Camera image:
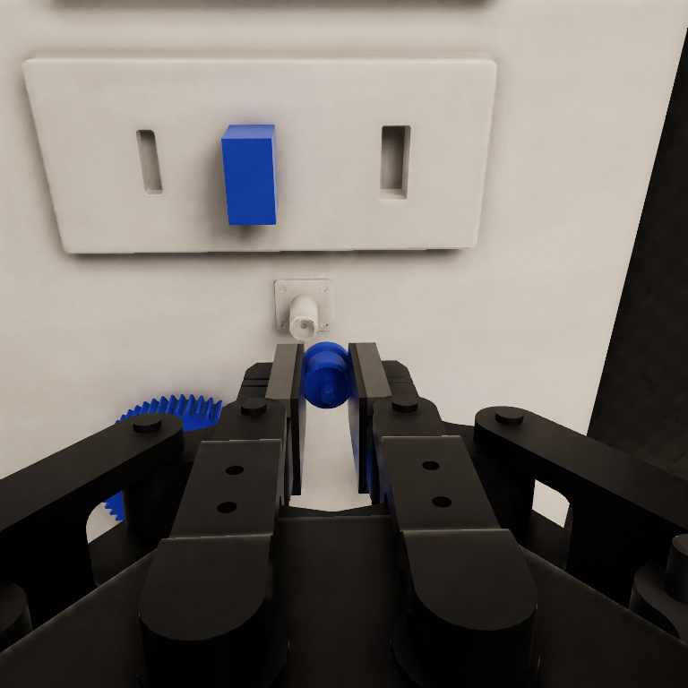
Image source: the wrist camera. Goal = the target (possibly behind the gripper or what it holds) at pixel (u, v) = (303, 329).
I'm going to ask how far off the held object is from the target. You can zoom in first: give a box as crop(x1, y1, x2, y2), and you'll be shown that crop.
crop(240, 290, 420, 470)
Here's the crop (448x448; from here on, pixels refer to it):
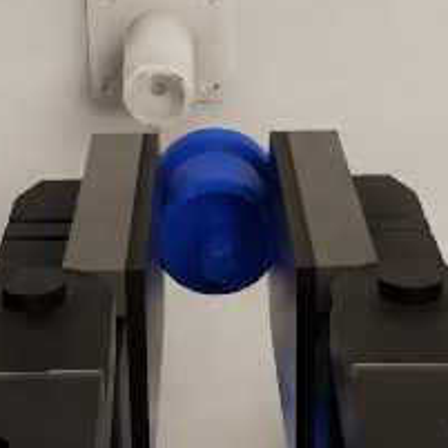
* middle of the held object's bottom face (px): (214, 185)
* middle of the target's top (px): (157, 97)
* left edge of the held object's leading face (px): (151, 186)
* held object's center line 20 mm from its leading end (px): (217, 261)
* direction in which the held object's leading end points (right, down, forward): [-0.04, -0.33, 0.94]
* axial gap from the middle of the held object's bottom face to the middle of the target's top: 15.8 mm
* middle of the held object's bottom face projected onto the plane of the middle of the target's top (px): (211, 114)

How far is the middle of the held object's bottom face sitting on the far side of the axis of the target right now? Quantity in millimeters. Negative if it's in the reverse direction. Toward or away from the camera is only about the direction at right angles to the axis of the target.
2.3

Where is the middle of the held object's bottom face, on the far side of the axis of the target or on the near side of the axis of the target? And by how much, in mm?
far side, 2.3 mm

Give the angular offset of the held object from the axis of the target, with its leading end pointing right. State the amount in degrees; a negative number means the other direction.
1

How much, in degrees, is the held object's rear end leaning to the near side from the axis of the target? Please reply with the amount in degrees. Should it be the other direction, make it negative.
10

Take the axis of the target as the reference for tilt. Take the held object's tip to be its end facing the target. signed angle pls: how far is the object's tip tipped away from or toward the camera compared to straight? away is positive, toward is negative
+10°
